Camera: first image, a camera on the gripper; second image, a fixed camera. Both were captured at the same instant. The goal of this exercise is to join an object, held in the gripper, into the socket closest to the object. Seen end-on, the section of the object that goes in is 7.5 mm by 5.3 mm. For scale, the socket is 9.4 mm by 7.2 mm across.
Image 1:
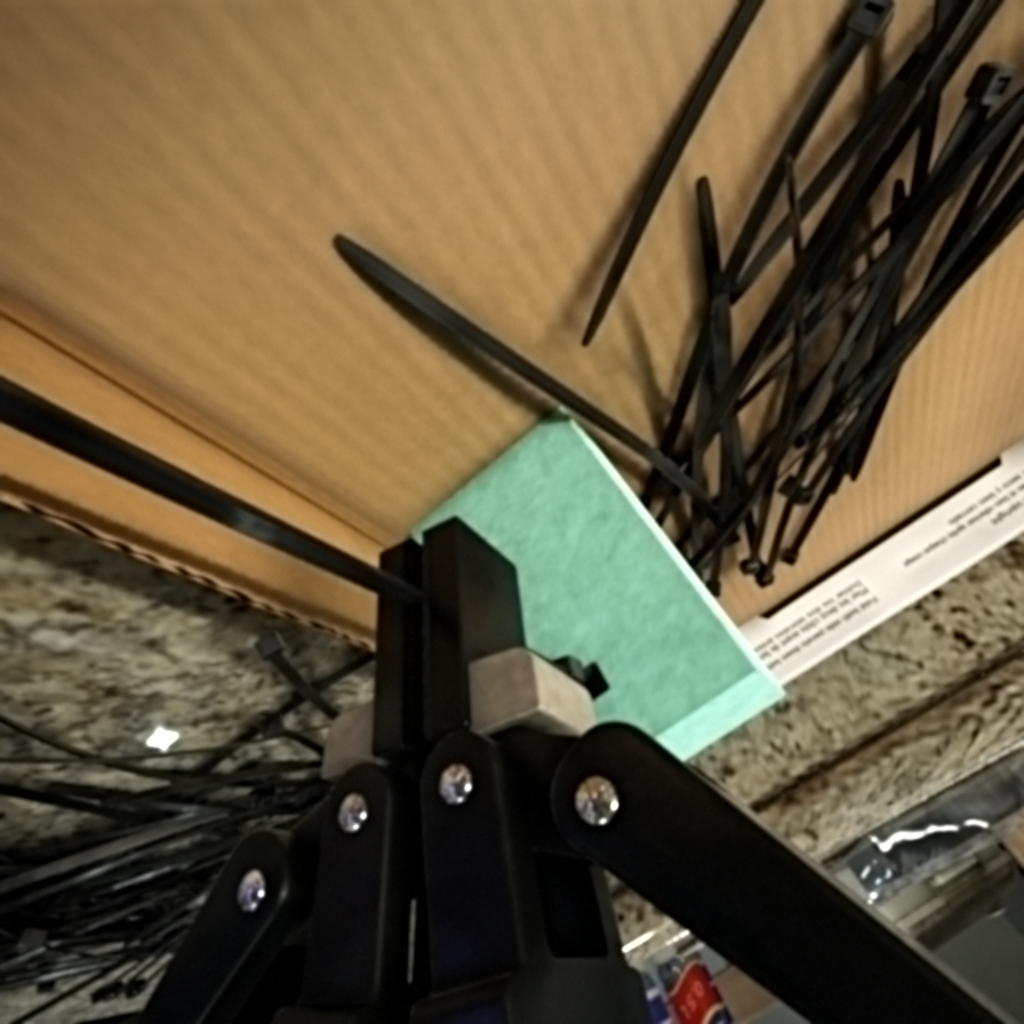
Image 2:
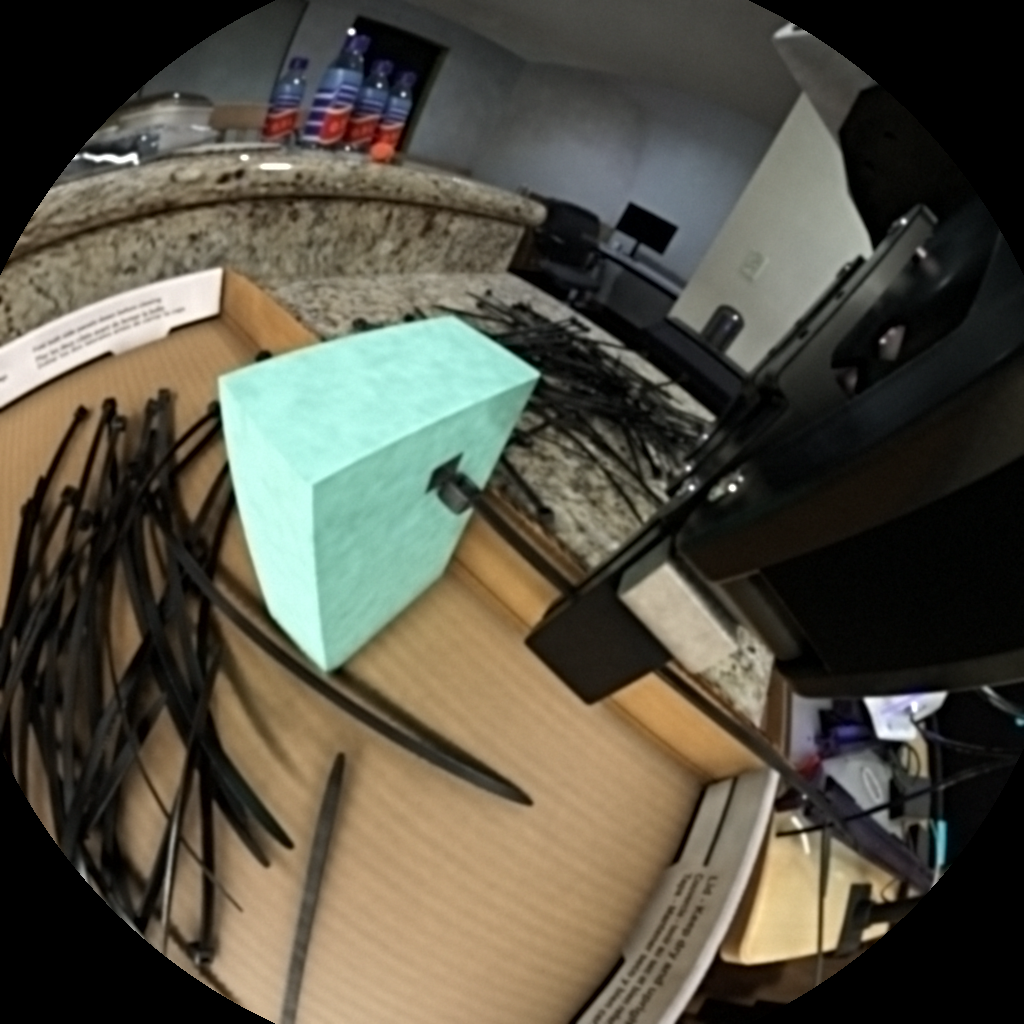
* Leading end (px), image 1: [572, 677]
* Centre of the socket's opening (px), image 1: [585, 686]
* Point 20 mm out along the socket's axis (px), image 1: [544, 668]
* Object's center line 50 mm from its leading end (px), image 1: [441, 605]
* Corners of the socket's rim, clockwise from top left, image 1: [562, 684], [594, 661], [609, 688], [576, 711]
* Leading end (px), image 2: [448, 481]
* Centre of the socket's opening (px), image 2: [444, 472]
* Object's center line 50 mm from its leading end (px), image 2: [618, 640]
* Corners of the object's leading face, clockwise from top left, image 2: [444, 477], [462, 469], [451, 486], [433, 494]
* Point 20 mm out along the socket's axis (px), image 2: [517, 534]
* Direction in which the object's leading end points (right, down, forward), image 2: [-0.73, -0.67, 0.11]
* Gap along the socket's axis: 0.8 mm
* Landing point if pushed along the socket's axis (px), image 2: [445, 479]
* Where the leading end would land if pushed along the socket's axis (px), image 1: [574, 678]
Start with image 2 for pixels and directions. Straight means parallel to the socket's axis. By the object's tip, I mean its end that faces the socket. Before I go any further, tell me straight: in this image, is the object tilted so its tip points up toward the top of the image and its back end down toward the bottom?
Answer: Yes
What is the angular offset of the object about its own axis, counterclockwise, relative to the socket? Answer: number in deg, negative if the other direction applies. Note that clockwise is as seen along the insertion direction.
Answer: -16
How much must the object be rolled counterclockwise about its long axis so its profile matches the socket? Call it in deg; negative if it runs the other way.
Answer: 16
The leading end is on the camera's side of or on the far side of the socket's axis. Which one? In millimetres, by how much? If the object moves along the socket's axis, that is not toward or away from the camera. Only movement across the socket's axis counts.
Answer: Far side, 3.4 mm
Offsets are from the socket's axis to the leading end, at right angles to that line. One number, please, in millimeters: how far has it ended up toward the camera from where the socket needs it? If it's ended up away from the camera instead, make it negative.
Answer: -3.4 mm
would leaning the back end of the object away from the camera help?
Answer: no
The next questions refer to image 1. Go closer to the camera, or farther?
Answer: Closer.
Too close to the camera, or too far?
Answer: Too far.
